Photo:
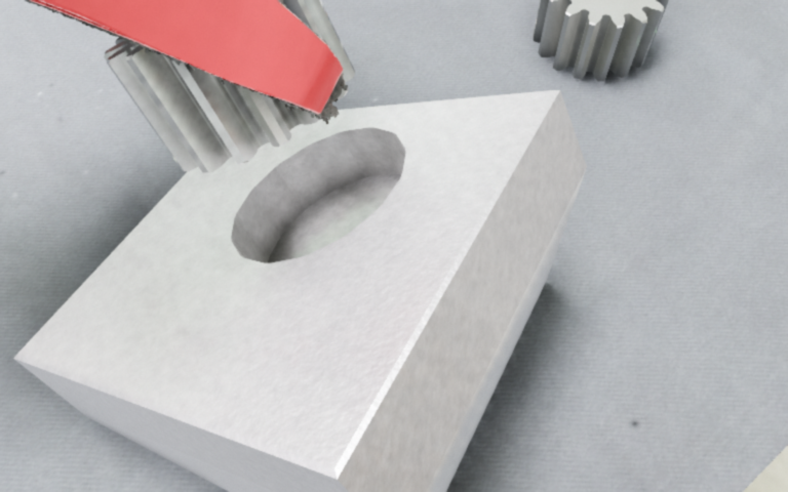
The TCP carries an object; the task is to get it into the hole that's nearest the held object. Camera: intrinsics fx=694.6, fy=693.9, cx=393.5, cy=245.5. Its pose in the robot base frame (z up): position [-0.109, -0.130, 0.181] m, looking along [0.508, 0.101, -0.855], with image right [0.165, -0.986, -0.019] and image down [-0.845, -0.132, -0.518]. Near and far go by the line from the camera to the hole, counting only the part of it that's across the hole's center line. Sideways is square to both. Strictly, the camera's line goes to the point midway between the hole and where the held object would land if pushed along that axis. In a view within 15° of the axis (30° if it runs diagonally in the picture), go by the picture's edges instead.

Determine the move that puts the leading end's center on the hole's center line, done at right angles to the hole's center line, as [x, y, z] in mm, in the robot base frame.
[0.2, 0.2, -0.1]

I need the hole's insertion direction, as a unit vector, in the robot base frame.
[-0.22, -0.45, -0.87]

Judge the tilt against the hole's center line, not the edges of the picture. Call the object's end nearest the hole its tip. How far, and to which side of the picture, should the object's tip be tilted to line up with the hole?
3.1° to the right

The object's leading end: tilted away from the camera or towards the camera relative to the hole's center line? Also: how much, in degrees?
Towards, 3.3°

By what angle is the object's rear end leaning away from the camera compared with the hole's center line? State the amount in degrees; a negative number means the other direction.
3.3

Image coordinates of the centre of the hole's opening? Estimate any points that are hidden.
x=316, y=190

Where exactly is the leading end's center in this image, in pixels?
x=265, y=114

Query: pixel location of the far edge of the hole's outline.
x=292, y=154

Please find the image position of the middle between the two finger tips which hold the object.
x=276, y=83

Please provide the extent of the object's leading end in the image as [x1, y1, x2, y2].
[177, 61, 356, 174]

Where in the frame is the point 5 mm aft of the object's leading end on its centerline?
x=253, y=93

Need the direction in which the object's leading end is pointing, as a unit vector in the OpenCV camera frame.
[0.40, 0.75, 0.53]

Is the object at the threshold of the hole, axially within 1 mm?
No

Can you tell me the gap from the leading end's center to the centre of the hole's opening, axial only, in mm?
21.9 mm

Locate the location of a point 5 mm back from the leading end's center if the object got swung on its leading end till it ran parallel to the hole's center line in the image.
x=252, y=94

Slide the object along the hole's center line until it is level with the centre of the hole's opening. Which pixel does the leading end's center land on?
x=316, y=190
